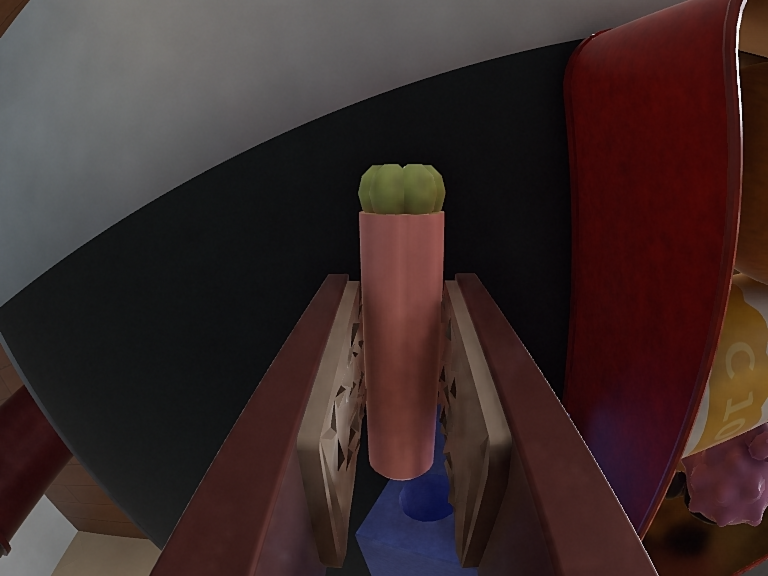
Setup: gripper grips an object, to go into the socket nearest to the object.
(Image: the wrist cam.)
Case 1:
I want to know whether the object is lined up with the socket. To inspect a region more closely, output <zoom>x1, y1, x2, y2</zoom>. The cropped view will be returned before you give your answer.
<zoom>290, 166, 700, 576</zoom>
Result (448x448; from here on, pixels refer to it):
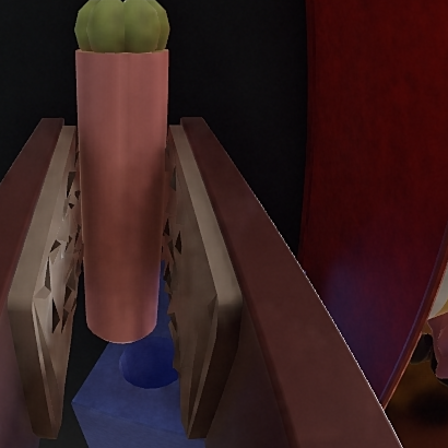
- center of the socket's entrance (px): (152, 361)
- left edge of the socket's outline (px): (118, 367)
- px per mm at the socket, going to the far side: 3.7
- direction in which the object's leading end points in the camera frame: [0.01, 0.96, 0.26]
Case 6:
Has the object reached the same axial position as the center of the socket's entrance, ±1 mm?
no
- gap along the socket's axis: 0.0148 m
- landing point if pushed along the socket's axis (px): (130, 372)
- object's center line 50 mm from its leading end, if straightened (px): (69, 44)
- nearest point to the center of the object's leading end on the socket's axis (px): (146, 313)
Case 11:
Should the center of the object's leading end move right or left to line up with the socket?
right
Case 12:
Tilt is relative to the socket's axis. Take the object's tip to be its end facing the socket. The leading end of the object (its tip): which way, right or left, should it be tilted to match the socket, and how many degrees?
Right, 8°
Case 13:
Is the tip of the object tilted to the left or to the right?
The tip is tilted to the left.
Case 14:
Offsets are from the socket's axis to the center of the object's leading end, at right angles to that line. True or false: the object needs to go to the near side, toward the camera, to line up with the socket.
False
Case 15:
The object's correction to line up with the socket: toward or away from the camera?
Away
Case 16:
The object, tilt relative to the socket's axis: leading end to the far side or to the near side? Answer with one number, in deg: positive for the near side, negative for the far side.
+6
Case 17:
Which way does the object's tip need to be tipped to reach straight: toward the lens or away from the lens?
Away from the lens, by 6°.
